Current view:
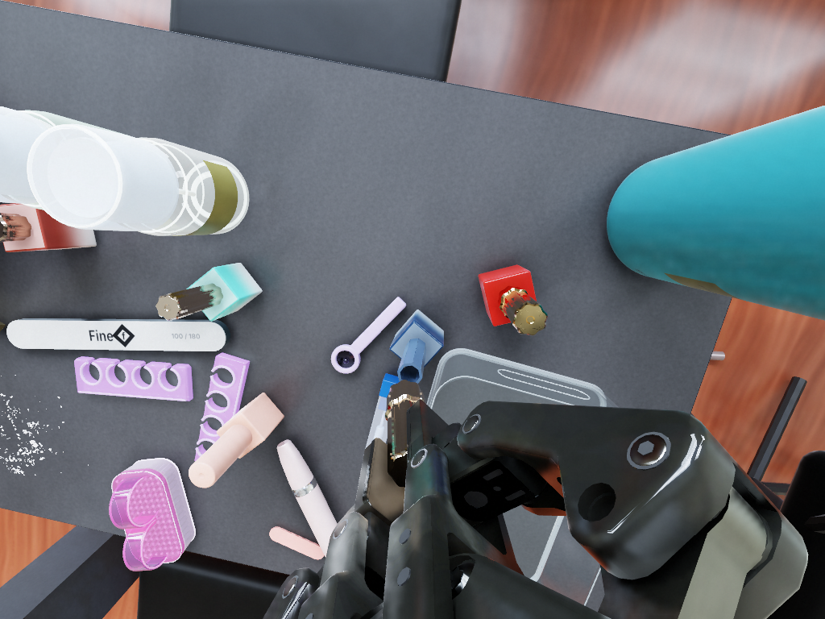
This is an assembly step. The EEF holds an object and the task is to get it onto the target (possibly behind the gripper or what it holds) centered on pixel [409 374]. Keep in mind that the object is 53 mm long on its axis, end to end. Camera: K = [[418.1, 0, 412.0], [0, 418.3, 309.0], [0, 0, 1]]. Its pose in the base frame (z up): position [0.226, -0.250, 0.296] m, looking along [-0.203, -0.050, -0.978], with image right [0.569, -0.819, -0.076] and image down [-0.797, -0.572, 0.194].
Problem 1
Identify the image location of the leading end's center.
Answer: [405, 396]

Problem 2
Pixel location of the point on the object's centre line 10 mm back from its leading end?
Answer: [406, 407]

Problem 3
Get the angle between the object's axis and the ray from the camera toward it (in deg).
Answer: 27°

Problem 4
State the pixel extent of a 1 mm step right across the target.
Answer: 1.9

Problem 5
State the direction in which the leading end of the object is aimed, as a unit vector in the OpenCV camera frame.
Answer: [-0.06, -0.27, 0.96]

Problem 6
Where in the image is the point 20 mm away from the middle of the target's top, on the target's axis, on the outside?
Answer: [406, 389]

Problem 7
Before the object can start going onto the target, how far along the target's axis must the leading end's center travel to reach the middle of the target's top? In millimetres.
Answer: 29 mm

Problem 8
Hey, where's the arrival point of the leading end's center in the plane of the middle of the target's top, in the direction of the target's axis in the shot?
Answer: [410, 374]

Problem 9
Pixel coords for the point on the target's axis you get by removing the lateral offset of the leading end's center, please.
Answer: [404, 397]

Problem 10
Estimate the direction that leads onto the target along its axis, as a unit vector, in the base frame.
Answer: [0.00, 0.00, -1.00]

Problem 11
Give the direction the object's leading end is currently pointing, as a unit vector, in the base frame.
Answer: [-0.02, 0.16, -0.99]

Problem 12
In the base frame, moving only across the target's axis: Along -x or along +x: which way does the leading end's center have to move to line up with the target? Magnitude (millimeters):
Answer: 0 mm

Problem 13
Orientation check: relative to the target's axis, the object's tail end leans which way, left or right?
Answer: right

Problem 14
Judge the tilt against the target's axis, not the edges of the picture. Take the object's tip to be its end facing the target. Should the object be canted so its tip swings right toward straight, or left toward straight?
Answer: Right

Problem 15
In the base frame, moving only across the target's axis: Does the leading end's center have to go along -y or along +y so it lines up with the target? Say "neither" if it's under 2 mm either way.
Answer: neither

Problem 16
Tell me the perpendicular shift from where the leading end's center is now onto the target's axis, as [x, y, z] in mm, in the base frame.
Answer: [-0.4, 0.1, 0.0]

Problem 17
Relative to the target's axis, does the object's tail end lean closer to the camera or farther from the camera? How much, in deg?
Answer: farther, 2°
